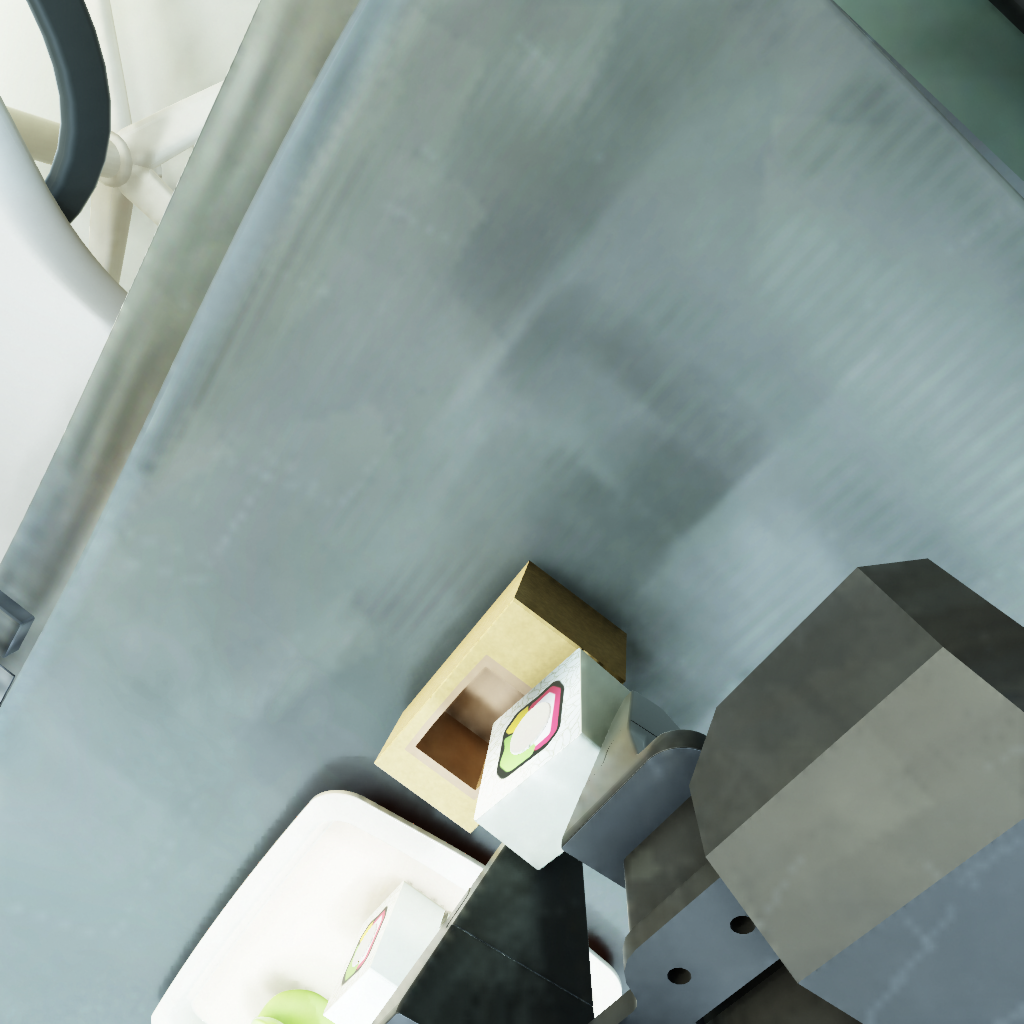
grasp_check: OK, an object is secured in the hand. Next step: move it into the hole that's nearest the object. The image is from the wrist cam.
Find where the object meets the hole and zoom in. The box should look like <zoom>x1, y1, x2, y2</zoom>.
<zoom>250, 380, 810, 940</zoom>
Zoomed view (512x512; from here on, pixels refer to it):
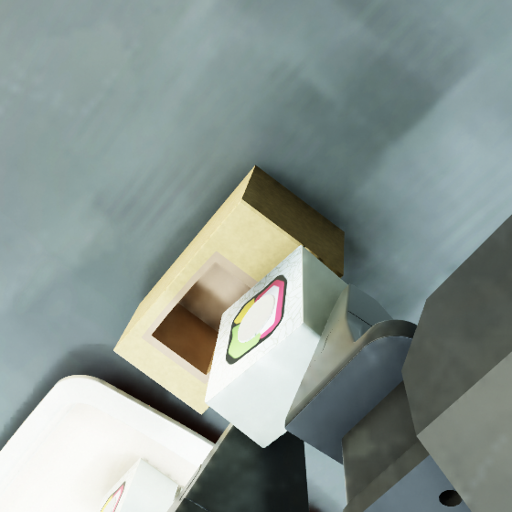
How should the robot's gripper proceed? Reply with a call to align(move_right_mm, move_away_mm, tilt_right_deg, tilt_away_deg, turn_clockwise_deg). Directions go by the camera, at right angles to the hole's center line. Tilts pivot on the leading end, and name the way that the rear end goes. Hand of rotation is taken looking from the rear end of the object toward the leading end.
align(-22.1, 19.9, -5, 1, -6)
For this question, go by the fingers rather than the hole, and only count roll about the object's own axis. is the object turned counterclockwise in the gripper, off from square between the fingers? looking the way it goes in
no
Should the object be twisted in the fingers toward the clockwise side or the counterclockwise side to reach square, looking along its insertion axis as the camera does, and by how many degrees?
the counterclockwise side, 8 degrees
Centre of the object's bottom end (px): (285, 300)
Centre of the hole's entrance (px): (210, 320)
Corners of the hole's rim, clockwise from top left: (214, 260), (275, 306), (206, 375), (150, 334)
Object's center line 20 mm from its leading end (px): (283, 343)
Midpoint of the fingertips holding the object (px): (318, 334)
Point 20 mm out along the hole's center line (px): (195, 362)
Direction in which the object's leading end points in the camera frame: [0.10, -0.32, 0.94]
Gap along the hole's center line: 3 mm
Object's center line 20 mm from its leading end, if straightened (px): (277, 342)
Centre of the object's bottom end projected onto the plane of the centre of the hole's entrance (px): (286, 293)
